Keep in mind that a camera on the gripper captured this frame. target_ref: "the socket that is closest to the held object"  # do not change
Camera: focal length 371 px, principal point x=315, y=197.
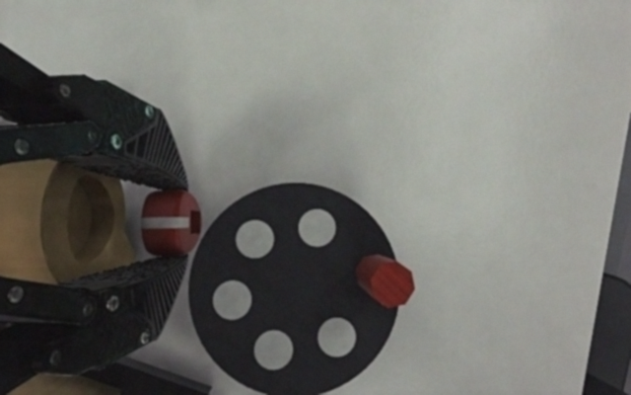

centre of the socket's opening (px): x=92, y=218
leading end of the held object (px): x=155, y=223
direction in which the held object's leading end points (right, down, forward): [-1.00, 0.02, 0.06]
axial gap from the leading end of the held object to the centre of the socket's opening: 18 mm
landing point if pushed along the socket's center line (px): x=119, y=222
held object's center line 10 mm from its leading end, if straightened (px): x=175, y=223

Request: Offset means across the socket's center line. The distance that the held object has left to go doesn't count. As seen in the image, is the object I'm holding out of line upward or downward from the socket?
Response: downward

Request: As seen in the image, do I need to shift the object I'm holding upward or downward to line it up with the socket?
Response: upward

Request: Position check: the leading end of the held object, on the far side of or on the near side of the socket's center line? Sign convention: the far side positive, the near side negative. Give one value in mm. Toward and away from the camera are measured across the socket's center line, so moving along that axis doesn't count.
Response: 25

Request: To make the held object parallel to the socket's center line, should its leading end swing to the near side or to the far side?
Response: near side

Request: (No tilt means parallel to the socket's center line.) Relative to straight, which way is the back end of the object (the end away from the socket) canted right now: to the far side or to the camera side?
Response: Camera side

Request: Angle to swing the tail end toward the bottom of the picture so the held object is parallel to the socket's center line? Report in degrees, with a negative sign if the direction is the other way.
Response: 1
